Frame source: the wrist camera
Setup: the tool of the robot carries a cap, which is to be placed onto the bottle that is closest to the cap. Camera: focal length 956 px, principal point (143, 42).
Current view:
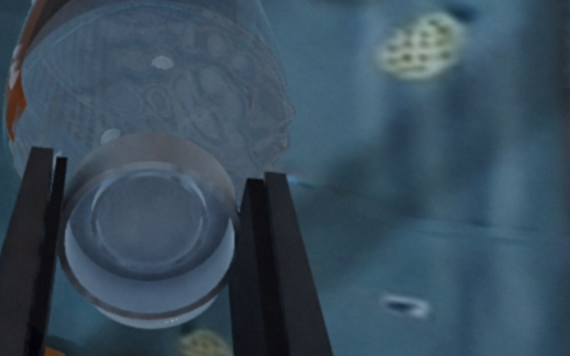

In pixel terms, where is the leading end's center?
(148, 208)

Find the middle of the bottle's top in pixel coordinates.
(152, 273)

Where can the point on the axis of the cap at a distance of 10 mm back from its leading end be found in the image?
(149, 237)

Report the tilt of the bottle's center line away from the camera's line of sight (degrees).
39

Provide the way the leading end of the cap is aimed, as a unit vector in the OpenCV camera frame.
[0.00, -0.37, 0.93]

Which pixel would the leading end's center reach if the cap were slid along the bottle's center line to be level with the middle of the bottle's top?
(148, 192)

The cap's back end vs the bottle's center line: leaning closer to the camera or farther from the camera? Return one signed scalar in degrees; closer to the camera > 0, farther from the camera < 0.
4

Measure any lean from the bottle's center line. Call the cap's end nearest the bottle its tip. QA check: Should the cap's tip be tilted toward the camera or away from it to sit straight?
The tip should be tilted 4° toward the camera.

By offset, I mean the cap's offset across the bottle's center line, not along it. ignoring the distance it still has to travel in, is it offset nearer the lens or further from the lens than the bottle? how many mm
nearer the lens, 20 mm
